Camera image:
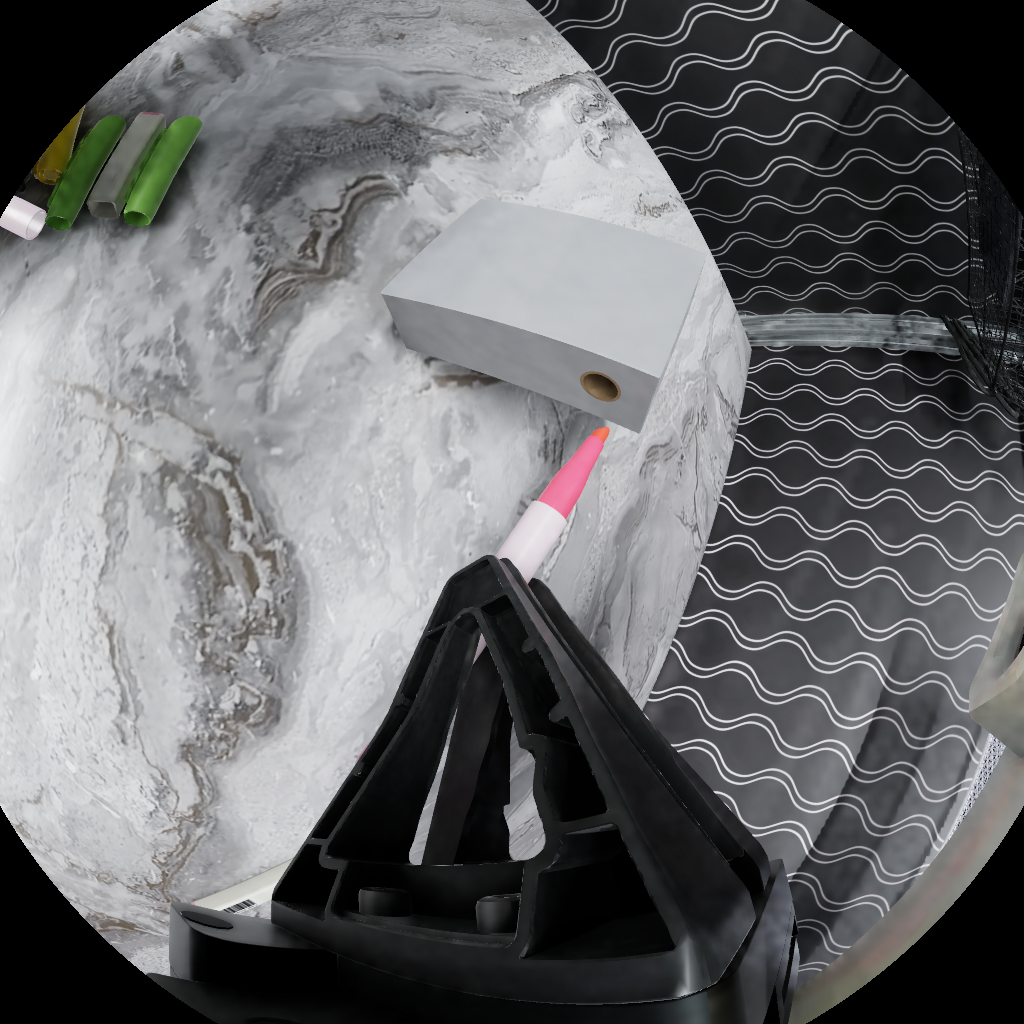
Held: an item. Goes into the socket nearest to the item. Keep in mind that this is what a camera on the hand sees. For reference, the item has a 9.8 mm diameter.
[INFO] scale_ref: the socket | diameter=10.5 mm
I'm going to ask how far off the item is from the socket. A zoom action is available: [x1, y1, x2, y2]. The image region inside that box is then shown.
[480, 310, 700, 530]
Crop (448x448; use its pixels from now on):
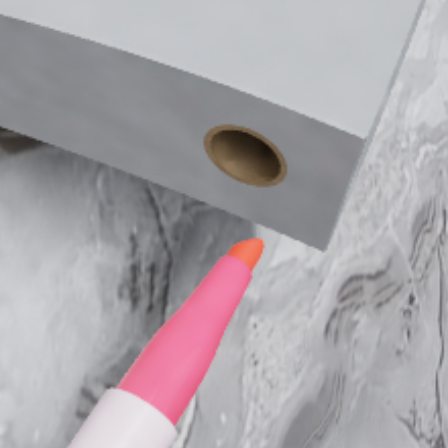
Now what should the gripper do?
Tilt the item's rear end 5.8° right, pivoting on its leading end. Shift the item 6 mm left and 3 mm to the far side. Then slide it straight in.
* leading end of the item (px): (253, 239)
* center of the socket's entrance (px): (245, 156)
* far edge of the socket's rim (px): (236, 176)
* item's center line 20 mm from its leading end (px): (173, 363)
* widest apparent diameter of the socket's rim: 76 px
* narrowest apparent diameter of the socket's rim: 44 px
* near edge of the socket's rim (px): (254, 136)
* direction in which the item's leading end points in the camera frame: [0.55, -0.80, 0.22]
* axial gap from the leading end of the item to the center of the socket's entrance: 13 mm
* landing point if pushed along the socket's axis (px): (289, 165)
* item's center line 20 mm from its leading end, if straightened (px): (189, 370)
